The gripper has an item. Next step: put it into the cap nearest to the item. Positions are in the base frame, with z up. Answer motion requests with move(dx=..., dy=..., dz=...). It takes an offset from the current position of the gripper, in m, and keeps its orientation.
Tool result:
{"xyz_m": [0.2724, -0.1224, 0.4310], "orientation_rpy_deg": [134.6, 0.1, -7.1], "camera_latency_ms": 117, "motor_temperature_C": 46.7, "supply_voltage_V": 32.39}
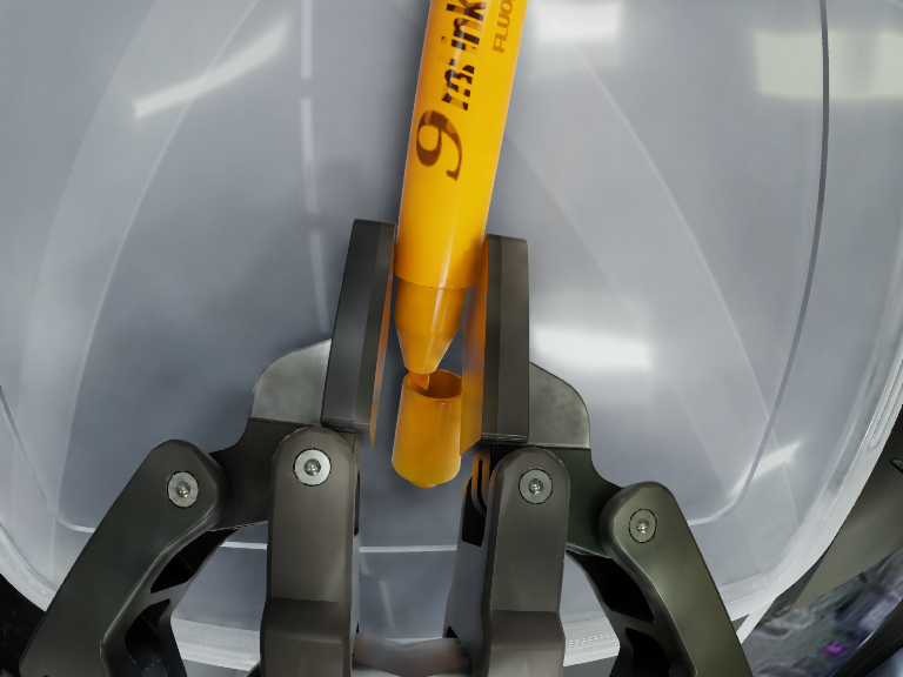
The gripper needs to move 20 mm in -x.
move(dx=-0.0200, dy=0.0000, dz=0.0000)
